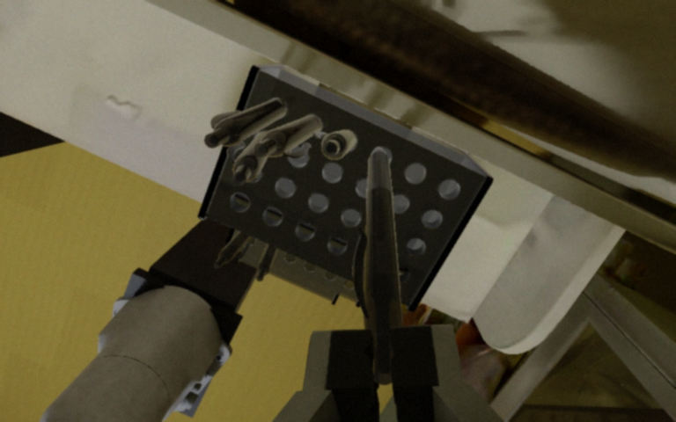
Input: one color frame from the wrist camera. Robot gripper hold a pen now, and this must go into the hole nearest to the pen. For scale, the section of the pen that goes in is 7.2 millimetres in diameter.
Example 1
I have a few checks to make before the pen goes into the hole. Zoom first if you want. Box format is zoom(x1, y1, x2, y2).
zoom(340, 100, 440, 200)
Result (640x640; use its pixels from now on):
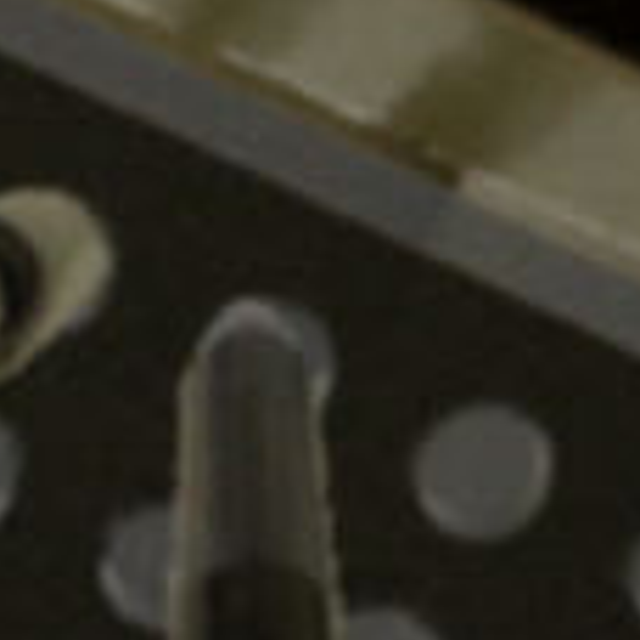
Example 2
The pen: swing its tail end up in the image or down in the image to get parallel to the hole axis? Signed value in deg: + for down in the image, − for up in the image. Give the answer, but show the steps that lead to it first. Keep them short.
Leading end at (246, 318)
50 mm back along its center line: (254, 600)
If it were straight, that would be at (263, 460)
The difference has a component of 143.6 px down in the image
At about 15.27 px/mm, that's 143.6 / 15.27 = 9.4 mm
Its tail end leans asin(9.4 / 50) = 11° that way, so its leading end points up in the image
=> -11
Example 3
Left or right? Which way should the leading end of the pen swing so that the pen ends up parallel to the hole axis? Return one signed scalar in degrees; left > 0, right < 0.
0
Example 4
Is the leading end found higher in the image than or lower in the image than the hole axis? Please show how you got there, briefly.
Leading end at (246, 318), hole at (264, 371)
Gap along the axis ≈ 8.3 mm
Pushed straight in, it lands at (244, 300)
Its miss has a component of 71.1 px up in the image
Scale that way ≈ 11.94 px/mm
Offset = 71.1 / 11.94 = 6.0 mm
=> Higher
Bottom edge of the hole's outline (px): (262, 436)
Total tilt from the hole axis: 11 deg
